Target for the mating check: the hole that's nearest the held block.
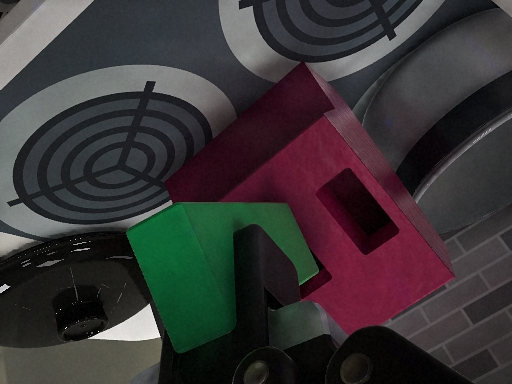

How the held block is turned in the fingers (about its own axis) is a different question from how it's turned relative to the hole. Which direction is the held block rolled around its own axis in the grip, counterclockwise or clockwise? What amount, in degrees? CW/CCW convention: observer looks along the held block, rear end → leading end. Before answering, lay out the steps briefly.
Across its leading end, its midline runs from (270, 209) to (303, 279)
Square in the fingers, that would run from (269, 210) to (303, 279)
So it's rolled about 1° clockwise
=> Clockwise, 1°
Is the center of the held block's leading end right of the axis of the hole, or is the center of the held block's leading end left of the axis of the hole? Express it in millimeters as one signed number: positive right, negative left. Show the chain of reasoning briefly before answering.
Leading end at (286, 244), hole at (292, 258)
Gap along the axis ≈ 3.7 mm
Pushed straight in, it lands at (288, 241)
Its miss has a component of 4.1 px left
Scale that way ≈ 2.61 px/mm
Offset = 4.1 / 2.61 = 1.6 mm
=> -1.6
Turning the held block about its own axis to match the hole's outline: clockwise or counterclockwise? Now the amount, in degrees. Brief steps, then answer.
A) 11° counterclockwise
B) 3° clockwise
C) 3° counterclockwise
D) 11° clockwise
Across its leading end, its midline runs from (270, 209) to (303, 279)
Matched to the hole, that would run from (264, 213) to (309, 276)
So it's rolled about 11° clockwise
=> A
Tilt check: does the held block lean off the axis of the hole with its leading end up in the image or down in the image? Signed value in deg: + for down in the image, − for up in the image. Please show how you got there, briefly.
Leading end at (286, 244)
50 mm back along its center line: (241, 258)
If it were straight, that would be at (249, 298)
The difference has a component of 37.3 px up in the image
At about 3.39 px/mm, that's 37.3 / 3.39 = 11.0 mm
Its rear end leans asin(11.0 / 50) = 13° that way, so its leading end points down in the image
=> 13
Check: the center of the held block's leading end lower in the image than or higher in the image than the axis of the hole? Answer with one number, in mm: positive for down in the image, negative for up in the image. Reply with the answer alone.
-6.7
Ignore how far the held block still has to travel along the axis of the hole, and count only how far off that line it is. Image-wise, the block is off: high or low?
High
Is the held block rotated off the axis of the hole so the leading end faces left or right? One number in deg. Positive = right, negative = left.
3
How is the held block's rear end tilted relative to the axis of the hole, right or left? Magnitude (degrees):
Left, 3°
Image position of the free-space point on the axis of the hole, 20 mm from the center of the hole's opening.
(281, 277)
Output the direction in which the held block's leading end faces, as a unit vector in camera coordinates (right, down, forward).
[0.31, 0.02, 0.95]
